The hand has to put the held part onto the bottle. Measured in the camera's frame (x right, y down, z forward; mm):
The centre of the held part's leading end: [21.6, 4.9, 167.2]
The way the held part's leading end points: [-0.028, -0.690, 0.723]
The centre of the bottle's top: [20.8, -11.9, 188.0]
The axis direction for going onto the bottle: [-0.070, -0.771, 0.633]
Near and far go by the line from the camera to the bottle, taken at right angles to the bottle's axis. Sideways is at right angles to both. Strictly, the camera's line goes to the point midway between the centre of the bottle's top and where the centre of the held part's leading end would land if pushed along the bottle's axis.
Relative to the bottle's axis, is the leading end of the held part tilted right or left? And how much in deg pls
Right, 1 degree

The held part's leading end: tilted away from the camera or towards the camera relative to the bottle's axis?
Away

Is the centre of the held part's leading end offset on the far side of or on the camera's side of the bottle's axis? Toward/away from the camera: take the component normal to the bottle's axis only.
Camera's side
